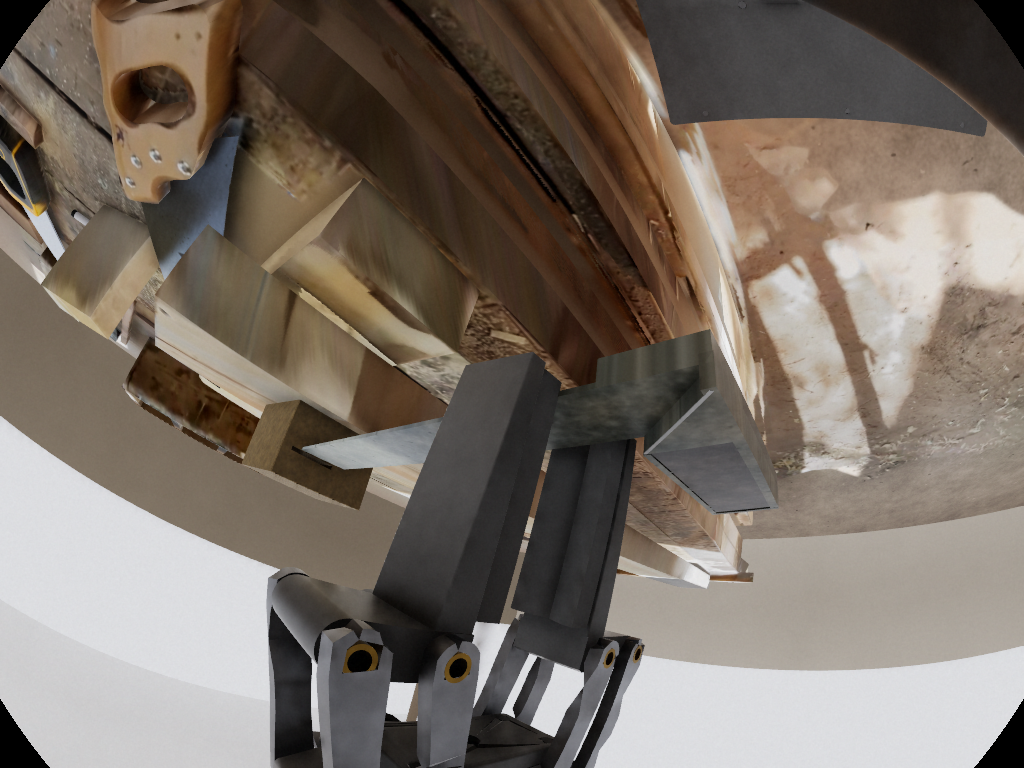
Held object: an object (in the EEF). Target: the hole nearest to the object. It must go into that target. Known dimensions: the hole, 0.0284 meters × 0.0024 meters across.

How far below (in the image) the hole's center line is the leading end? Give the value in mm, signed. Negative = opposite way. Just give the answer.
0
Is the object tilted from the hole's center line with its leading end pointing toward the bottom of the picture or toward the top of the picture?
Down
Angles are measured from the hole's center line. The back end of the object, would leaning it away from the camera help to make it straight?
Yes
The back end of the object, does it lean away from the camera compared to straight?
No
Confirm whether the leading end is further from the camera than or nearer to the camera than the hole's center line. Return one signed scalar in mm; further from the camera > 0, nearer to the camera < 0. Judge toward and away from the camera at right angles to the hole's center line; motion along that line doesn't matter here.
2
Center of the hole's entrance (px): [312, 458]
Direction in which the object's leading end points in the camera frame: [-0.75, 0.20, 0.64]
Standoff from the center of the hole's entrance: 11 mm
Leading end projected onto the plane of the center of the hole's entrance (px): [314, 457]
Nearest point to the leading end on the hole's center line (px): [320, 459]
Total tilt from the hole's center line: 8°
